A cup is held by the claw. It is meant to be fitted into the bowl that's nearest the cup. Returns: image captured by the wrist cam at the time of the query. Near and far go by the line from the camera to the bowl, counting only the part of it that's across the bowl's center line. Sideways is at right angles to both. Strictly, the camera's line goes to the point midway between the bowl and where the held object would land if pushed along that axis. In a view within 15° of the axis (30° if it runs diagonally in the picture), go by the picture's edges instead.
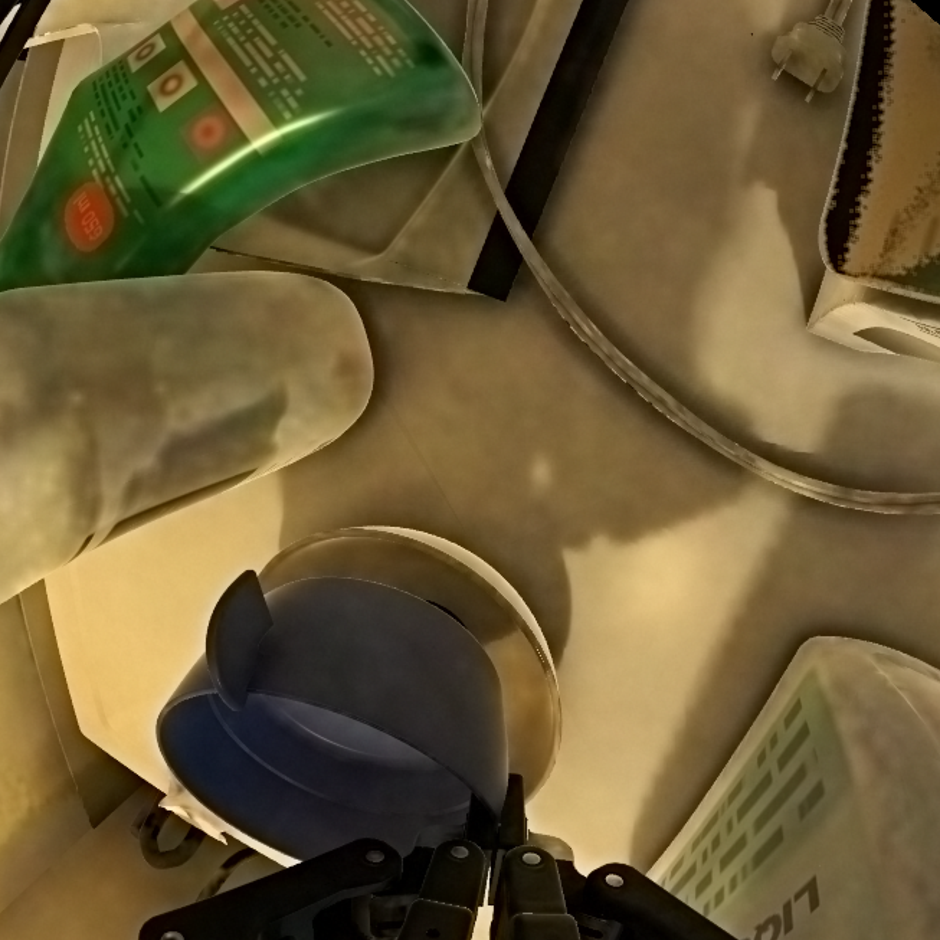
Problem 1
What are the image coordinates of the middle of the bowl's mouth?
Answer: x=384, y=703

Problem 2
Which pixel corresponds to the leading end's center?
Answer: x=366, y=681

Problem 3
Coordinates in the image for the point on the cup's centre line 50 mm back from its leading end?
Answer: x=320, y=804

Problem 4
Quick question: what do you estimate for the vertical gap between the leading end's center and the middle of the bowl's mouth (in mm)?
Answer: 15.0 mm

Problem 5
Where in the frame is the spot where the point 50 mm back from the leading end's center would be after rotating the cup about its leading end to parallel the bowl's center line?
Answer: x=289, y=774

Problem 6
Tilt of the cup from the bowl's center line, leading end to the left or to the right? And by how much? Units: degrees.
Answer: left, 14°

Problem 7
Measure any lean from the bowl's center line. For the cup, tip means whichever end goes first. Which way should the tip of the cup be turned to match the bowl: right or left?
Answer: Right

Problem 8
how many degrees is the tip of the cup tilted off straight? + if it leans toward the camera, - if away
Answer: +6°

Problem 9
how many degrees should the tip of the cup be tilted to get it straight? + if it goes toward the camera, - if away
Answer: -6°

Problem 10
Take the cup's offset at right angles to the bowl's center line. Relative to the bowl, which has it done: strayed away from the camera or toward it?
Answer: toward

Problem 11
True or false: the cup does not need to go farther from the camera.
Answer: False
